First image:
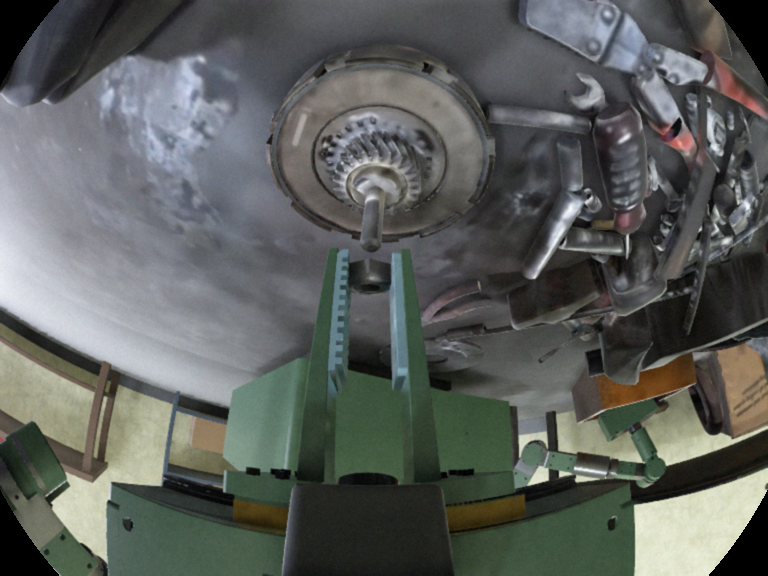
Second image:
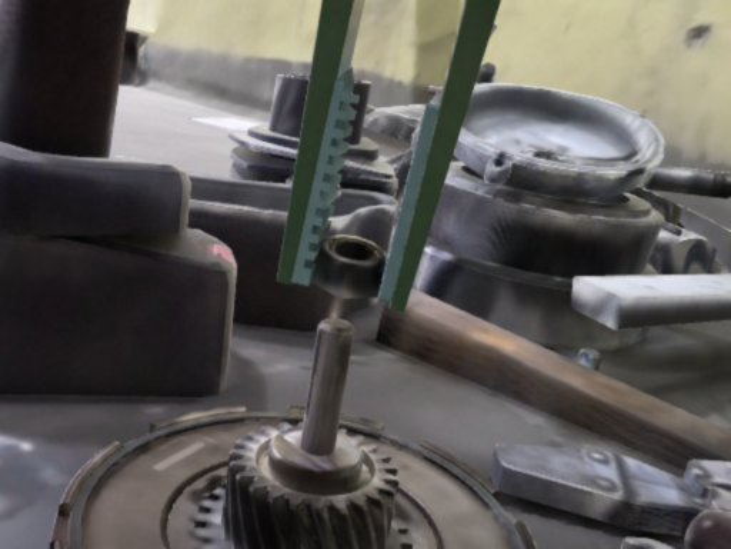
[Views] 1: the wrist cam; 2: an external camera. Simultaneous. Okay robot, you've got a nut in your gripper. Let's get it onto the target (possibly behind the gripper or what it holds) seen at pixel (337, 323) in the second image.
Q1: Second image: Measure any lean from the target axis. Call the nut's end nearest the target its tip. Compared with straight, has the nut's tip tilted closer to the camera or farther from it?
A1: Farther from the camera.
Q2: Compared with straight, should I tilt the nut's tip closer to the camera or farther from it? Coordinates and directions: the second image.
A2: Closer to the camera.
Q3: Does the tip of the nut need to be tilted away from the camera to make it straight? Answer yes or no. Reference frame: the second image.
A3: no
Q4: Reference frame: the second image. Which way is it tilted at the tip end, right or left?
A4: left
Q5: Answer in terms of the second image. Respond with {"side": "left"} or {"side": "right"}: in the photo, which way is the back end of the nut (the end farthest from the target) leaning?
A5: {"side": "right"}
